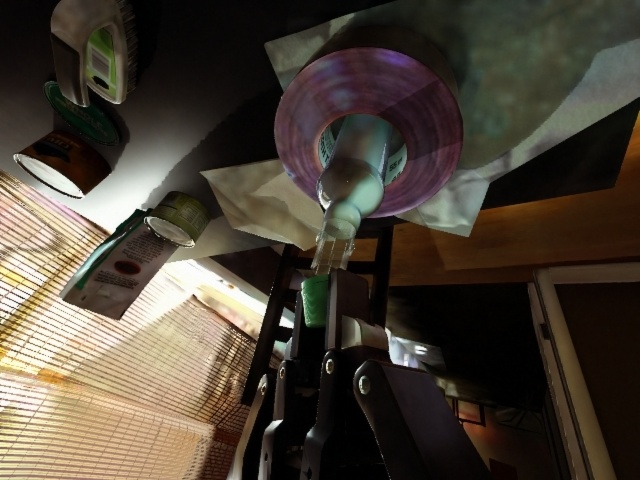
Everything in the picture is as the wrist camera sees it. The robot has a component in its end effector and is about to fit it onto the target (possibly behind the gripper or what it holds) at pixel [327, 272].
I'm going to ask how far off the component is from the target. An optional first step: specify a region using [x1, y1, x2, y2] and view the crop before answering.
[270, 220, 370, 320]
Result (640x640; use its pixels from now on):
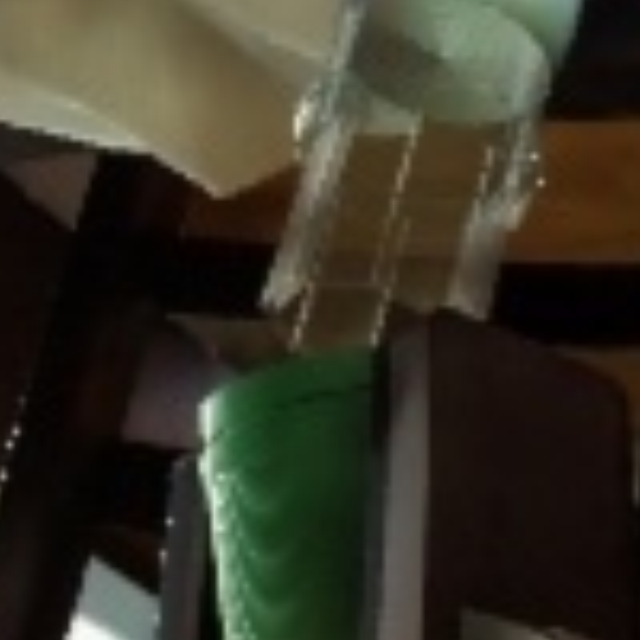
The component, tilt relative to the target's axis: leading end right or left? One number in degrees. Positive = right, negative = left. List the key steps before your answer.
Leading end at [343, 393]
10 mm back along its center line: [361, 507]
If it were straight, that would be at [312, 500]
The difference has a component of 48.5 px right
At about 11.95 px/mm, that's 48.5 / 11.95 = 4.1 mm
Its back end leans asin(4.1 / 10) = 24° that way, so its leading end points left
Answer: -24
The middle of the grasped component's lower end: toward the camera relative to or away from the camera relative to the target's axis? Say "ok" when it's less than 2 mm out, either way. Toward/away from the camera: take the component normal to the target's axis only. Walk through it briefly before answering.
Leading end at [343, 393], target at [367, 335]
Gap along the axis ≈ 7.8 mm
Pushed straight on, it lands at [365, 315]
Its miss has a component of 18.8 px toward the camera
Scale that way ≈ 4.92 px/mm
Offset = 18.8 / 4.92 = 3.8 mm
Answer: Toward
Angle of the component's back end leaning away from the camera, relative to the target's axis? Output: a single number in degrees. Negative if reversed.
6
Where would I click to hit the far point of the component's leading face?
[327, 433]
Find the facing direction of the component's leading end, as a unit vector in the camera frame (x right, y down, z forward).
[-0.14, -0.88, 0.45]
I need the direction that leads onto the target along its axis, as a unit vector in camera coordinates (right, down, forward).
[0.26, -0.80, 0.54]
